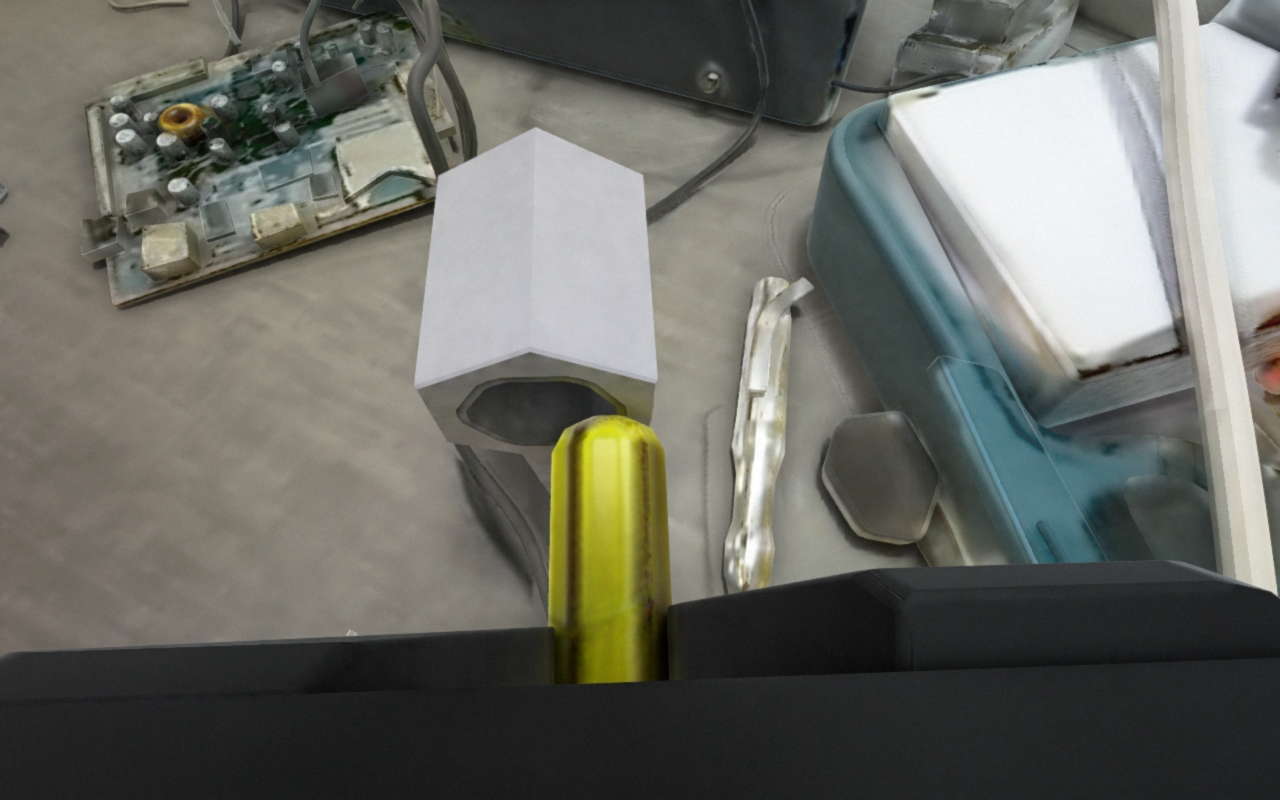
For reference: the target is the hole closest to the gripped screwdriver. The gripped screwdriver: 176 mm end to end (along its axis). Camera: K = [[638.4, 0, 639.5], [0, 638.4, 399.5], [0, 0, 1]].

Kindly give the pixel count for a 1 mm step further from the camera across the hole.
2.4
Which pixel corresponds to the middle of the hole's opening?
[543, 415]
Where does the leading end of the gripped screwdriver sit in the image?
[607, 419]
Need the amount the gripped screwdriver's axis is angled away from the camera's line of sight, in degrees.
79°
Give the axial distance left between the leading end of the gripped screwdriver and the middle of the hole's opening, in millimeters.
1.1 mm
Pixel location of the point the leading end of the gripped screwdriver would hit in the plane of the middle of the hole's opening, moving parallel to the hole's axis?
[606, 413]
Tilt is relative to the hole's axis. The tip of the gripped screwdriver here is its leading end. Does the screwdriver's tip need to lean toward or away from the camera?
It needs to lean away from the camera.
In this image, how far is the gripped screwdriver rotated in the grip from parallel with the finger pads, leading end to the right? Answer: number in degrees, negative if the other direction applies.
-1
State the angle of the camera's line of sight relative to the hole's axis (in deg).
65°
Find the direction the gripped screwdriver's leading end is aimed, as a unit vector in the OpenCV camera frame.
[-0.04, -0.97, 0.22]
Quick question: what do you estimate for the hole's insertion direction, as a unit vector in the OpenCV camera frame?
[-0.05, -0.90, 0.44]
